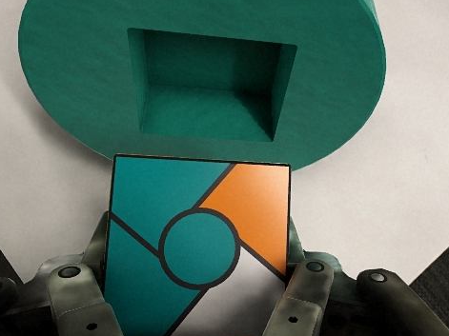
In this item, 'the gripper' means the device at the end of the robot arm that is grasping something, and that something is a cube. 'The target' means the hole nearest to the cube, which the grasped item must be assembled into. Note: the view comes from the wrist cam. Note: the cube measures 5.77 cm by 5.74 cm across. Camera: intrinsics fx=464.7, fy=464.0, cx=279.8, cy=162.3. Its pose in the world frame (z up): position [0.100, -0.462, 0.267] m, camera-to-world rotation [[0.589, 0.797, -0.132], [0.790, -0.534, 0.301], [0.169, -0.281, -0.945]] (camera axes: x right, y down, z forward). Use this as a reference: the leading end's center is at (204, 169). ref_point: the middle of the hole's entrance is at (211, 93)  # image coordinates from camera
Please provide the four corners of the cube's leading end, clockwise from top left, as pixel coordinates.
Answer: (112, 152), (292, 163), (268, 180), (137, 174)
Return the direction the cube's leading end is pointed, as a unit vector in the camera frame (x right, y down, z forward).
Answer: [0.03, -0.99, 0.15]
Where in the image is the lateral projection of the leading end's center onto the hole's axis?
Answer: (206, 164)
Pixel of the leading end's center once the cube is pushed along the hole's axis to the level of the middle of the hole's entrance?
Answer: (208, 99)
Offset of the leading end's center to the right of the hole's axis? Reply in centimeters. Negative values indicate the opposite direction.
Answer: -0.08
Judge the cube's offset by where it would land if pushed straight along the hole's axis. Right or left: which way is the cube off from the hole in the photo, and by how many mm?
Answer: Left, 0.8 mm
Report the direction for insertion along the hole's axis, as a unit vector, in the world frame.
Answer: [-0.76, 0.58, -0.30]
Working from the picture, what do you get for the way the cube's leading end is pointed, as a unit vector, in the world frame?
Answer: [-0.79, 0.60, 0.14]
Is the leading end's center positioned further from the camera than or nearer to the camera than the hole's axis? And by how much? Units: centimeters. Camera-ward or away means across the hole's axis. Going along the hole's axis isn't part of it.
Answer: further, 0.37 cm
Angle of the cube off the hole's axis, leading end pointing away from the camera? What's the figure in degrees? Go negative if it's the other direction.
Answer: -26
